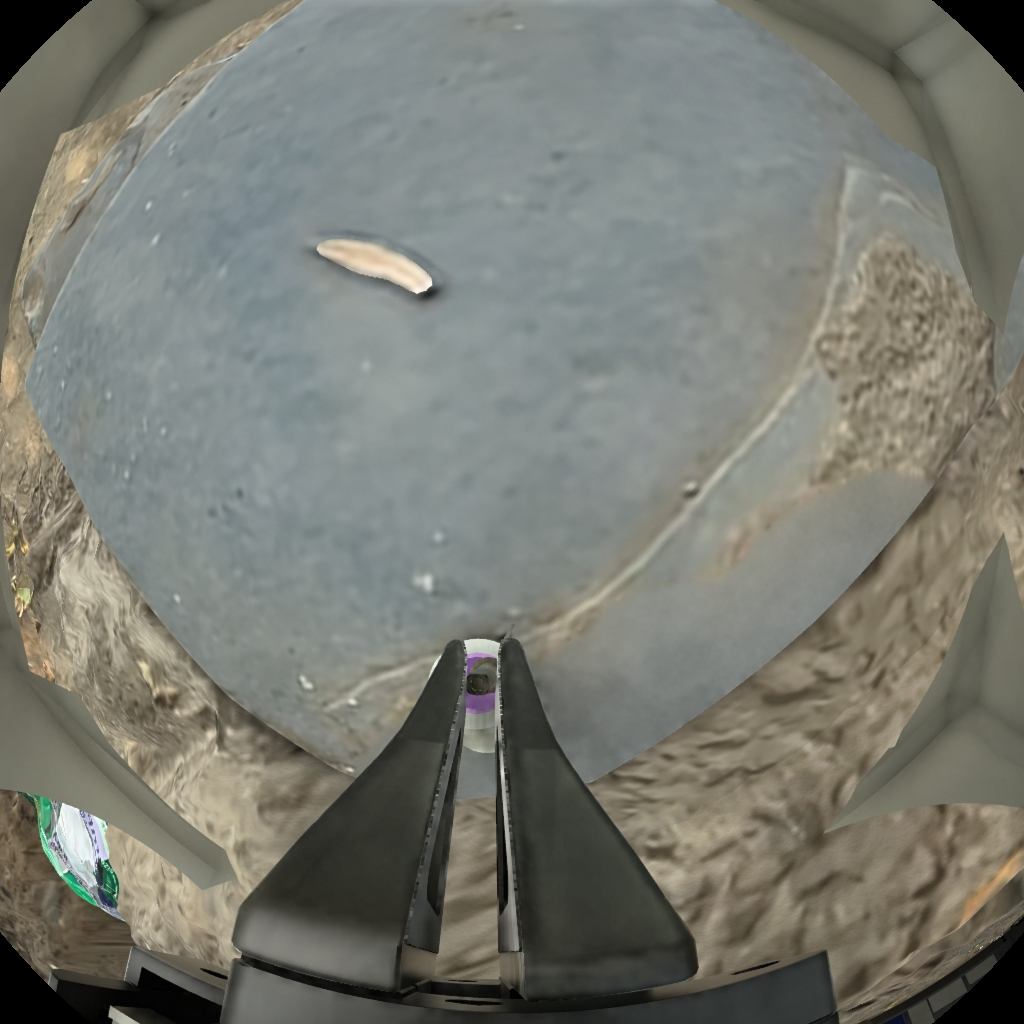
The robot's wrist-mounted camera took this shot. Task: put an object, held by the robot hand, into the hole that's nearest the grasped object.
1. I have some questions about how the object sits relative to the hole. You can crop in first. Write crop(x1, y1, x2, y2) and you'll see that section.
crop(410, 600, 580, 770)
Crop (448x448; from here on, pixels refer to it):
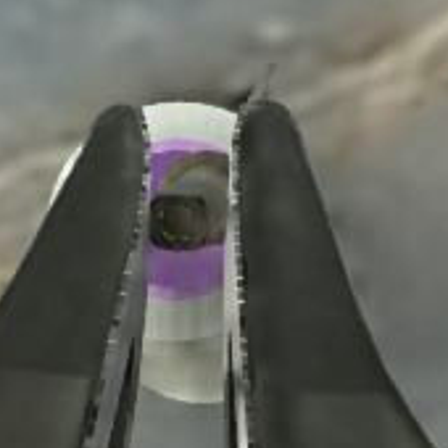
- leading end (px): (208, 196)
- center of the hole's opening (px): (175, 217)
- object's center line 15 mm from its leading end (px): (188, 213)
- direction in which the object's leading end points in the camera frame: [0.07, 0.24, 0.97]
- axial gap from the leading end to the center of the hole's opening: 2.4 mm
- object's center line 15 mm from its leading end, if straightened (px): (195, 142)
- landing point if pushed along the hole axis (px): (210, 203)
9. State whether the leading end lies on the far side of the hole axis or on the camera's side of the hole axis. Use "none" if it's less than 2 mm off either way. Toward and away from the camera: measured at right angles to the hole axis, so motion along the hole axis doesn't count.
none
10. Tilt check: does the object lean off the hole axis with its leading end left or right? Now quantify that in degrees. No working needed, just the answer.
9 deg right
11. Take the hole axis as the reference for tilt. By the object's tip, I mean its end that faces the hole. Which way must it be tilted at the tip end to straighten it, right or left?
left
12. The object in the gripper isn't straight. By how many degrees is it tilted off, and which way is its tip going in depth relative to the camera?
25°, tip away from the camera
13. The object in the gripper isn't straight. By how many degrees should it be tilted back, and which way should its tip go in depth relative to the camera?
25°, tip toward the camera
